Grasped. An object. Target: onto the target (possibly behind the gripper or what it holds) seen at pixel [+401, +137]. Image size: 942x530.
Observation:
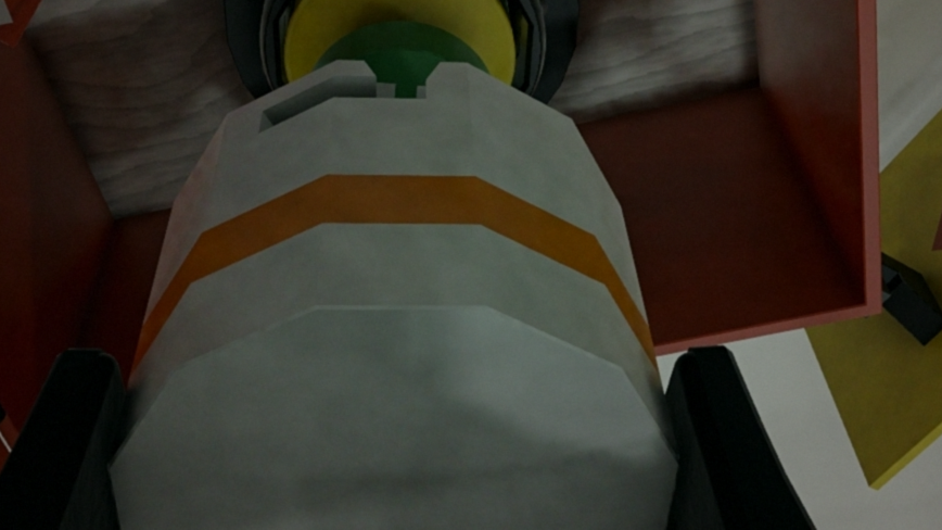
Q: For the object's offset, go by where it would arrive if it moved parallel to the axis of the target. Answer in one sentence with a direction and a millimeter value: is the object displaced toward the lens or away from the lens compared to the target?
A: It is displaced 2 mm toward the lens.
